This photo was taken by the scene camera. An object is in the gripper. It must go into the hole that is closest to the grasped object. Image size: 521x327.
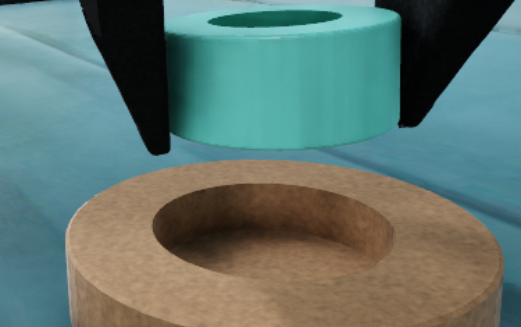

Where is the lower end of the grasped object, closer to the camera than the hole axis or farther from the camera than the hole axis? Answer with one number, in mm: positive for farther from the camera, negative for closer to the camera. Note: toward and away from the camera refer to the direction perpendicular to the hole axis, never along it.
-2.0
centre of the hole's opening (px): (269, 224)
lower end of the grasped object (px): (275, 118)
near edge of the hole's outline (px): (268, 280)
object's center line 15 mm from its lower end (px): (273, 39)
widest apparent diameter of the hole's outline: 244 px
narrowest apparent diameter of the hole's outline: 97 px
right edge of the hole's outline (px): (394, 230)
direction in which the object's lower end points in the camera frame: [0.08, 0.97, 0.21]
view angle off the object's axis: 75.3 degrees
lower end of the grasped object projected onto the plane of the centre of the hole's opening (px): (275, 229)
